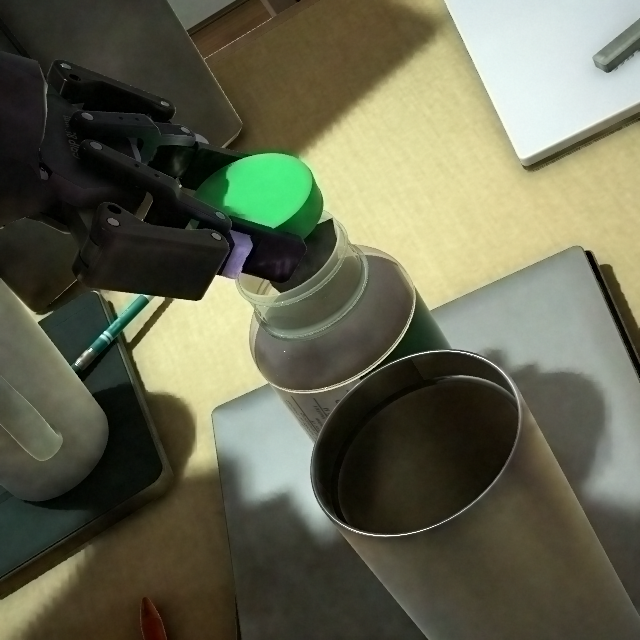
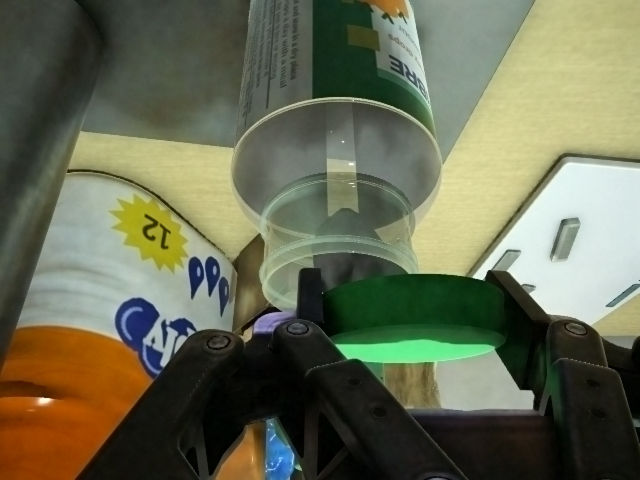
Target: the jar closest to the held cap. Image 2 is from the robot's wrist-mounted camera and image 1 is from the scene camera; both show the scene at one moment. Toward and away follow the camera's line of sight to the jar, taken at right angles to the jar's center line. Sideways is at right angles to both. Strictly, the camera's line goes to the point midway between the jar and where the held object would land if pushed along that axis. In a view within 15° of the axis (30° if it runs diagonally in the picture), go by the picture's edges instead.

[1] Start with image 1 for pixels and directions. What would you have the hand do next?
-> Tilt the held cap's tail end 9 deg left, pivoting on its leading end. Shift the held cap 1.6 mm right and 21.9 mm toward the camera. Then push it straight on.

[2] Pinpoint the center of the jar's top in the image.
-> x=285, y=251

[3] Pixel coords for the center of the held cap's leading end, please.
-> x=259, y=218

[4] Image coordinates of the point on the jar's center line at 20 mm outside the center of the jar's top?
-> x=265, y=220

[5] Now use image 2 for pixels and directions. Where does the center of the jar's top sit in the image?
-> x=339, y=291

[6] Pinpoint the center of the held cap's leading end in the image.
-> x=407, y=304

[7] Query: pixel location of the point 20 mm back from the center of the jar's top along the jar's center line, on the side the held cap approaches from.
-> x=340, y=348

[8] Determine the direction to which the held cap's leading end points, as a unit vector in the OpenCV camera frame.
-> [0.00, -0.92, 0.40]

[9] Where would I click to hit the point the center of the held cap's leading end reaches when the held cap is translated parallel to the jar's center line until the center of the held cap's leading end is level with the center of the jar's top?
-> x=405, y=286

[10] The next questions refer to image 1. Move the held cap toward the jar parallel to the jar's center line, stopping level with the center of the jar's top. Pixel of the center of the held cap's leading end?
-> x=266, y=228

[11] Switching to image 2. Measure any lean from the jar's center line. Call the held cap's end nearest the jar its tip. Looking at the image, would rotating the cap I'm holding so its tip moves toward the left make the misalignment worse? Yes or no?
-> No

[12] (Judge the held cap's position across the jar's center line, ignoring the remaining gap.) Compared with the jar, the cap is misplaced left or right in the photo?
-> Right

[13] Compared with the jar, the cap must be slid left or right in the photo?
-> Left
